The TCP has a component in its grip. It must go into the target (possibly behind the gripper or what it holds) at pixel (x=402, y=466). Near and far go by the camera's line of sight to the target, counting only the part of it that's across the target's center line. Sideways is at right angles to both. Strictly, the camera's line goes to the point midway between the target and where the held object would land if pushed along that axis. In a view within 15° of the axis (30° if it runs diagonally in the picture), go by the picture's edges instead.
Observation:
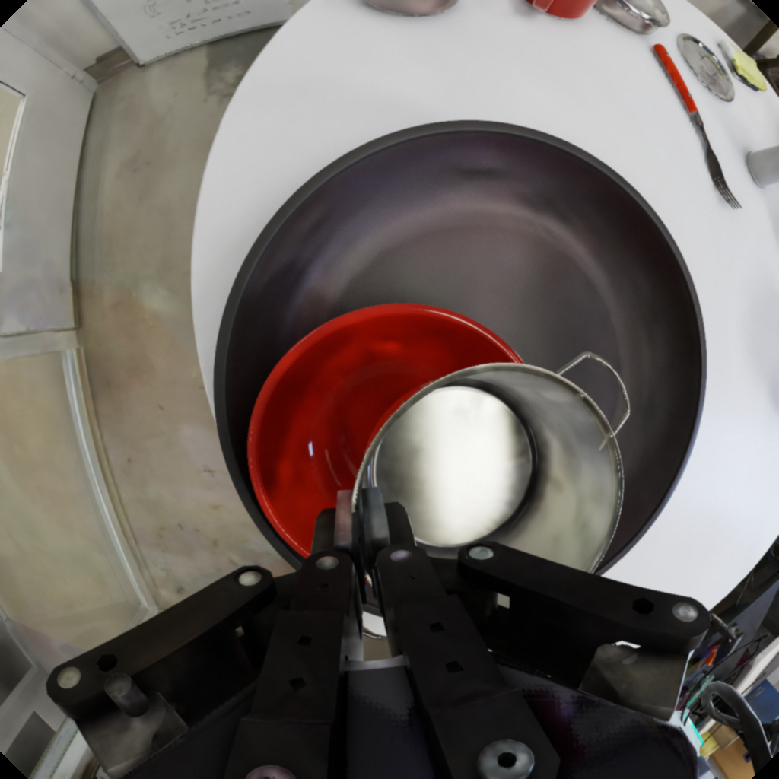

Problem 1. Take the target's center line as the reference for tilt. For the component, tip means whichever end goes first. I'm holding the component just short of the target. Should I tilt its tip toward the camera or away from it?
Toward the camera.
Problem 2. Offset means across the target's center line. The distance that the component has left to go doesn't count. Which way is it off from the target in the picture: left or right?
Right
